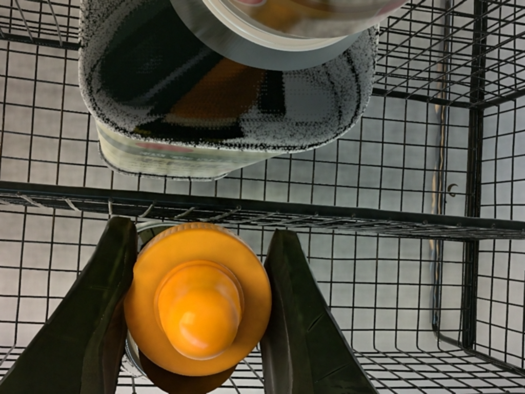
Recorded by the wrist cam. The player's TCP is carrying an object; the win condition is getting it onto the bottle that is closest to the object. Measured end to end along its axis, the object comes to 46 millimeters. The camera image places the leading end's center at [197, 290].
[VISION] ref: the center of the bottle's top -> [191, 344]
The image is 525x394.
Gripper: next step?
Tilt the object's rear end 6° to the right, pivoting on its leading end. Move the object 13.6 mm toward the bottom of the picture. Then slide it straight on.
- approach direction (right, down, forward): [-0.24, 0.02, 0.97]
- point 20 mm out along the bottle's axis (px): [203, 365]
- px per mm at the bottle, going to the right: 4.1
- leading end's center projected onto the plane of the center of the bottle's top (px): [194, 287]
